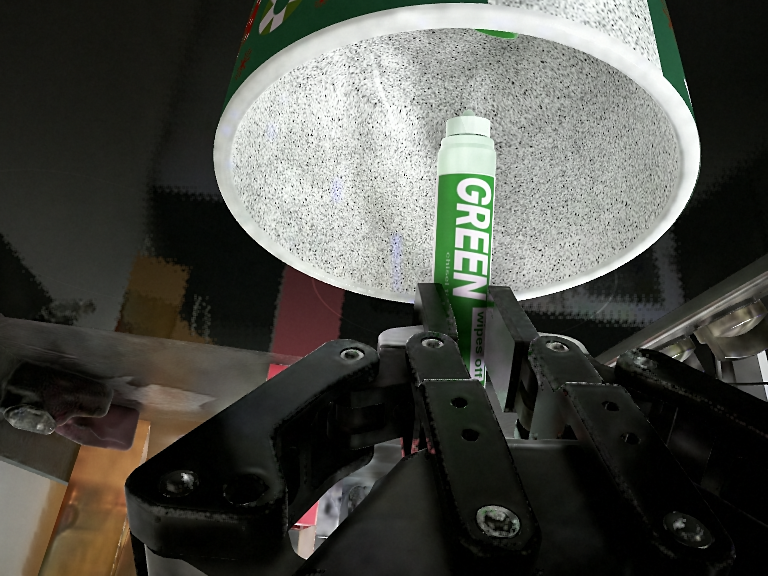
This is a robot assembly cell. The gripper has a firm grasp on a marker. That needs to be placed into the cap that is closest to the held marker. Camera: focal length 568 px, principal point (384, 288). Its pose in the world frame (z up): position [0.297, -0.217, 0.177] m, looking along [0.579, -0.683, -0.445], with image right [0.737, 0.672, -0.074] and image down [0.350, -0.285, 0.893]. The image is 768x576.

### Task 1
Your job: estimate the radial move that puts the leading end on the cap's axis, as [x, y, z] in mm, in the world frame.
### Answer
[-0.3, -0.3, -0.1]
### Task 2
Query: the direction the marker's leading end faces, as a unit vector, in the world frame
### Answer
[-0.33, 0.33, -0.88]
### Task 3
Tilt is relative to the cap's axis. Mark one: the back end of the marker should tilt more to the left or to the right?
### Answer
left
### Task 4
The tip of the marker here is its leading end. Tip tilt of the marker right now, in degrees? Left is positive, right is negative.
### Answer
+14°
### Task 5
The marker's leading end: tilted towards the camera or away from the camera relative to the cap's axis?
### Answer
Away
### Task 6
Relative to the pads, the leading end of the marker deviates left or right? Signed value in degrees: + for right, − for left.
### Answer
0
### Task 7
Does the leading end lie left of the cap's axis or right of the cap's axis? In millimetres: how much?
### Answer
Right, 0.4 mm
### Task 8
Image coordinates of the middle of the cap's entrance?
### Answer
(491, 30)
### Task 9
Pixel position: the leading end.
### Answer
(468, 109)
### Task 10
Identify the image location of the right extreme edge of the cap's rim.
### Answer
(515, 37)
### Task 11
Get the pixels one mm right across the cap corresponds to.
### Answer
3.4
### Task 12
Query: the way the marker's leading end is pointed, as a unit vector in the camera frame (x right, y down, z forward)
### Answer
[0.04, -1.00, -0.03]
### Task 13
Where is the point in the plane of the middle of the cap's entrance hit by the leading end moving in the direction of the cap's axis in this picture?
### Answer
(492, 30)
